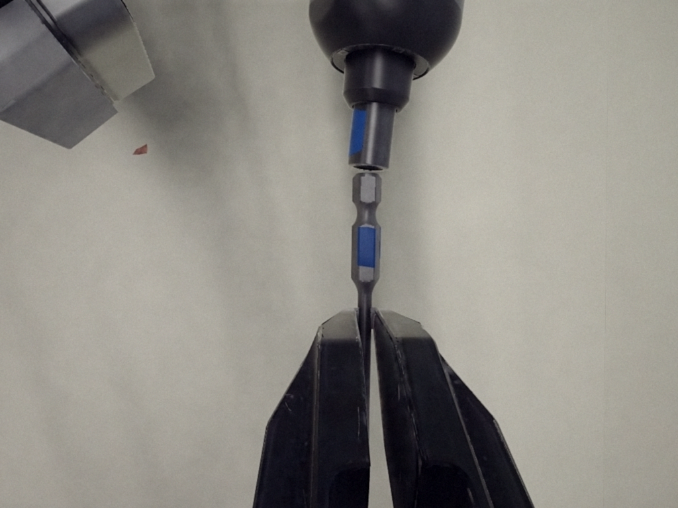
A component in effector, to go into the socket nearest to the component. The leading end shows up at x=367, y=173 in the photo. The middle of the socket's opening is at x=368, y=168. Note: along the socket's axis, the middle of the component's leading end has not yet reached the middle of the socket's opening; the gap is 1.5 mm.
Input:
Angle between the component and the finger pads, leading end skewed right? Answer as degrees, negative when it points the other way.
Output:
1

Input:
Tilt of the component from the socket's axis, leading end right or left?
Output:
left

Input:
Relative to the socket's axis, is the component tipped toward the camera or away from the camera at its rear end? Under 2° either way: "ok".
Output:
ok
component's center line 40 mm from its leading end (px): x=364, y=336
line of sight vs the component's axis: 84°
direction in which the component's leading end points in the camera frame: [0.01, -1.00, -0.07]
